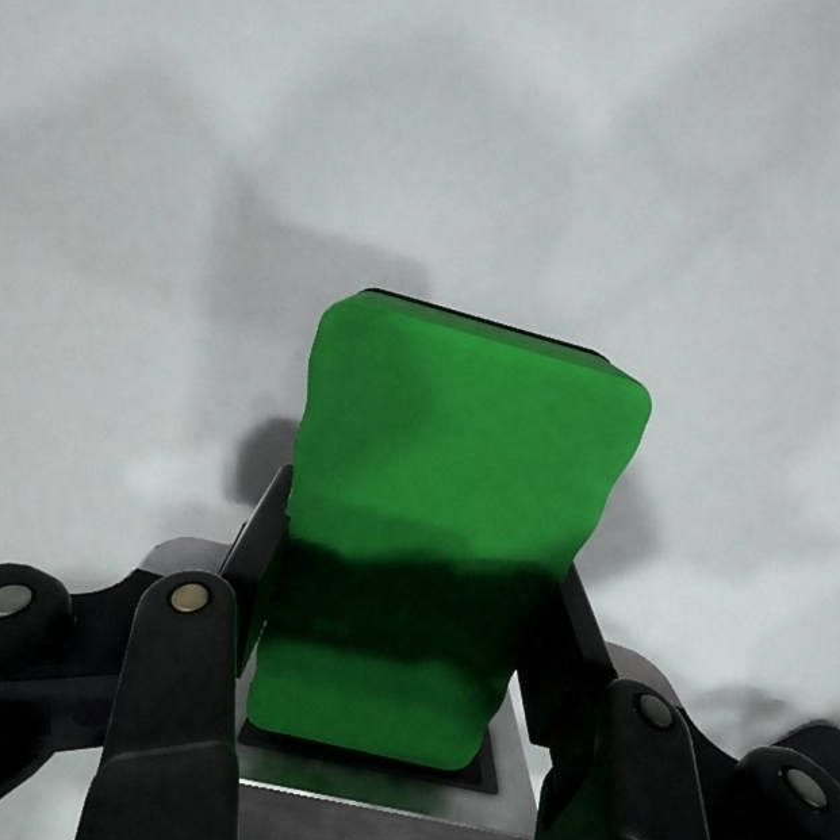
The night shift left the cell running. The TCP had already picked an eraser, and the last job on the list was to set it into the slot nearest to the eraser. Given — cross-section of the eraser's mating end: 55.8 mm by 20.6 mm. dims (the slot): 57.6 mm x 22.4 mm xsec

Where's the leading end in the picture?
[360, 711]

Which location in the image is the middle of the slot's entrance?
[374, 722]

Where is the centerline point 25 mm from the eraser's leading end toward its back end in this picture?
[384, 643]

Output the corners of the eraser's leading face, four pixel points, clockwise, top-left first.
[278, 655], [451, 696], [455, 775], [252, 730]

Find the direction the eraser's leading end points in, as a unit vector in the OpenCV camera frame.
[-0.27, 0.89, 0.38]

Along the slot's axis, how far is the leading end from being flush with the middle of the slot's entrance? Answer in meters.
0.0052 m

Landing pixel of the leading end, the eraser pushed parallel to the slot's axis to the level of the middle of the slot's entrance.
[356, 726]

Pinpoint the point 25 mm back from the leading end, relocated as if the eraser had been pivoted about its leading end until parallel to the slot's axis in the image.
[383, 634]

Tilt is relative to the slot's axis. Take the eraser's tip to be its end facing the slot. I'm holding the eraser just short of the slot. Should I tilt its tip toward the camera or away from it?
Toward the camera.

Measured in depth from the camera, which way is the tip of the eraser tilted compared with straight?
Away from the camera

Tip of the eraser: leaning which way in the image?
Left

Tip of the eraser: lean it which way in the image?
Right

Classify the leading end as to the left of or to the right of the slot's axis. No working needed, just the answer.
Left

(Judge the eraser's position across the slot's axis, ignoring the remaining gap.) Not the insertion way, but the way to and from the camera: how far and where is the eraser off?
3.1 mm too close to the camera
